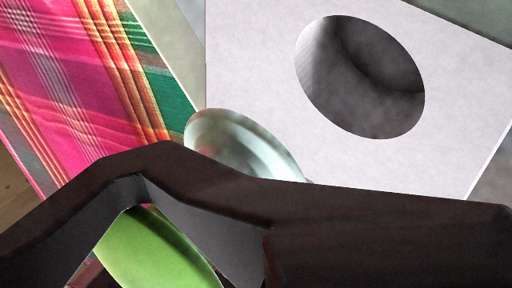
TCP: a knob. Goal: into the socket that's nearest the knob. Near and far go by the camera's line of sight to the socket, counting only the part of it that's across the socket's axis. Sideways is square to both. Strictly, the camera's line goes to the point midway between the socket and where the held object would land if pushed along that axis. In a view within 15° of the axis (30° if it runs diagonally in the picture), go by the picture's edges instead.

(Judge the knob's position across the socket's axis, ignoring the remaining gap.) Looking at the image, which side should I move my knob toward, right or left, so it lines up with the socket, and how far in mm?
Right, 4.7 mm
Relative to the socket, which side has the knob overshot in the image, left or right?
Left
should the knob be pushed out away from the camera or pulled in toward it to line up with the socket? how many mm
pulled in toward the camera, 7.2 mm
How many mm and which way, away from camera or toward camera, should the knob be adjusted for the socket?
7.2 mm toward the camera.
